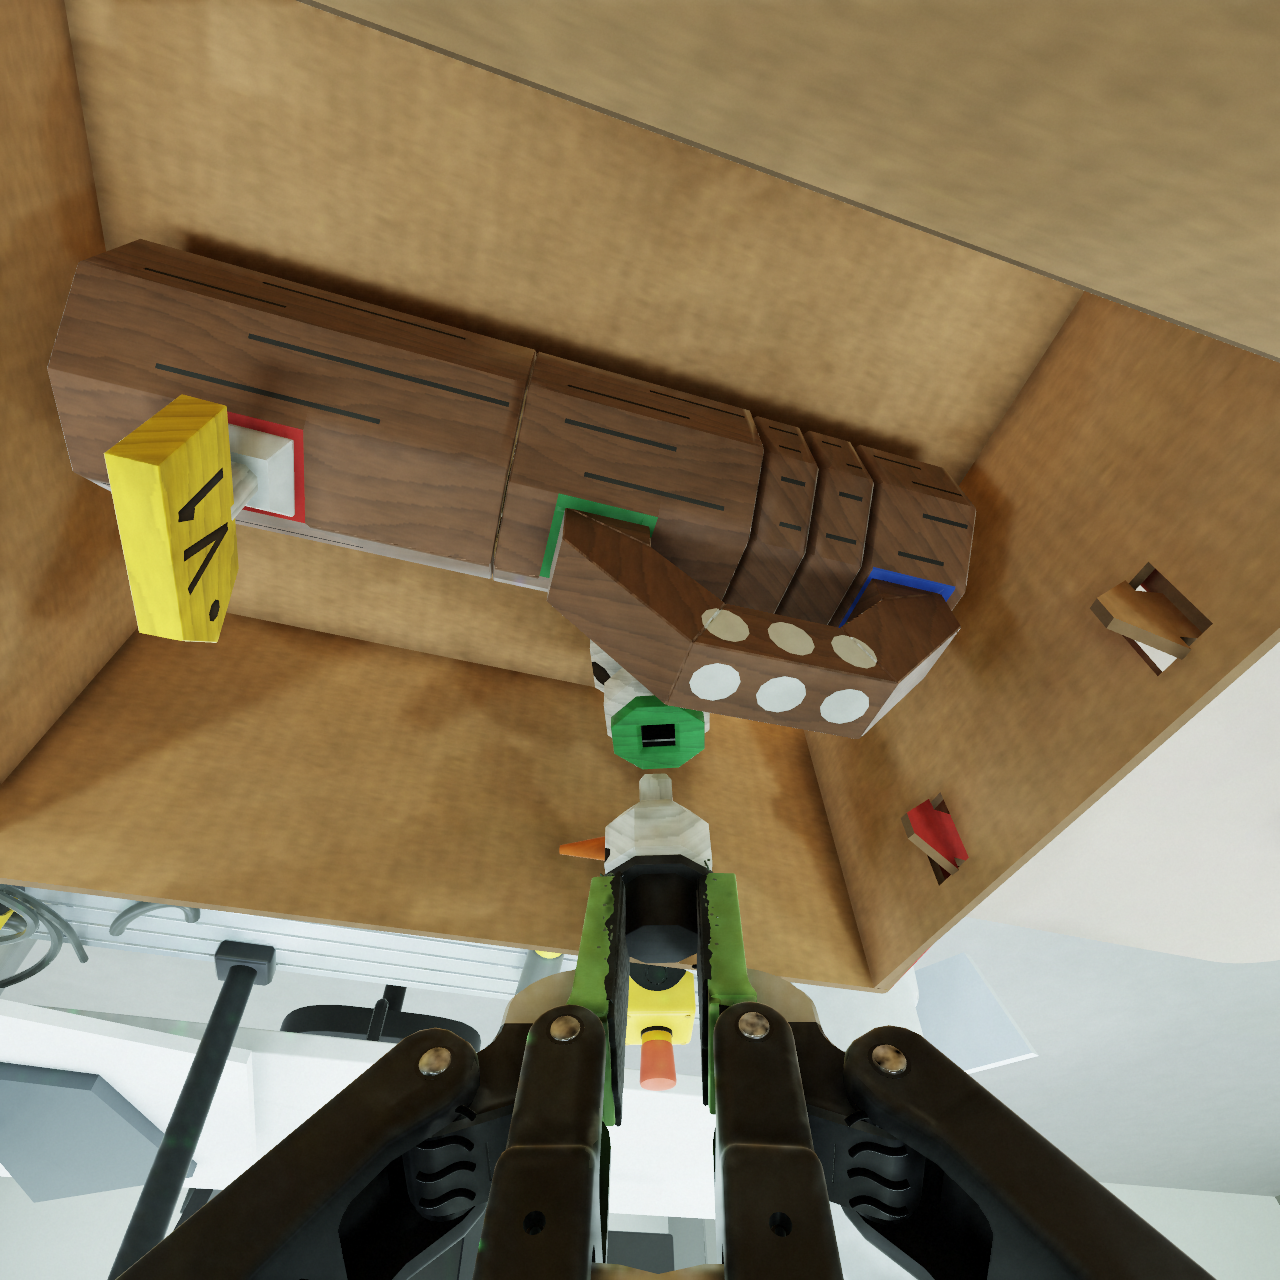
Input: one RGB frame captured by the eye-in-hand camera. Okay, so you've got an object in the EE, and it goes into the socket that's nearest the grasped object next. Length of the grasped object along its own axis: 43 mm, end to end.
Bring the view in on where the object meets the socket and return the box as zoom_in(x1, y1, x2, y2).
zoom_in(510, 650, 720, 860)
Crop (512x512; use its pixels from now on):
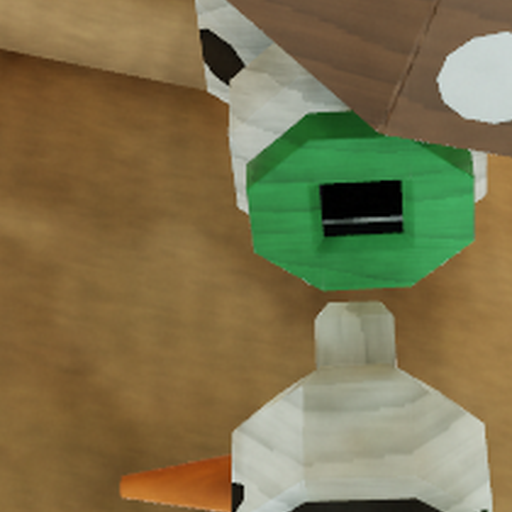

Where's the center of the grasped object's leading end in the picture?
(354, 316)

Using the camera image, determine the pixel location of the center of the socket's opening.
(362, 217)

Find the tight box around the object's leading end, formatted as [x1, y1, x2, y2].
[321, 295, 386, 337]

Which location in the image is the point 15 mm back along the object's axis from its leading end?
(358, 439)

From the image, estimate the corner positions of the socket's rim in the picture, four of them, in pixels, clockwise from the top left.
(312, 187), (407, 182), (409, 245), (318, 250)

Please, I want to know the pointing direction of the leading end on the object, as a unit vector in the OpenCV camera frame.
[-0.01, -0.65, 0.76]

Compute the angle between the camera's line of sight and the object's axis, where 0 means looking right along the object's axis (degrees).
52 degrees

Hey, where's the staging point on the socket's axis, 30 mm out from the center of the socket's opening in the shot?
(373, 447)

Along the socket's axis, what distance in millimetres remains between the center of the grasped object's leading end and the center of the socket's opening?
13.5 mm

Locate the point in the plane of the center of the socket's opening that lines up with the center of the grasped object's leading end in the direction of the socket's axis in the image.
(350, 220)

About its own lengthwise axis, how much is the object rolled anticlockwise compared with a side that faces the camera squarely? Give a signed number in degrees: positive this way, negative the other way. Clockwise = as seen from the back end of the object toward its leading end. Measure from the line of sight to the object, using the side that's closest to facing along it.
0

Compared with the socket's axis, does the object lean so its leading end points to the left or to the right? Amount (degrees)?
0 degrees

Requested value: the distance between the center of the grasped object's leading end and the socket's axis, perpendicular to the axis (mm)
1.4 mm
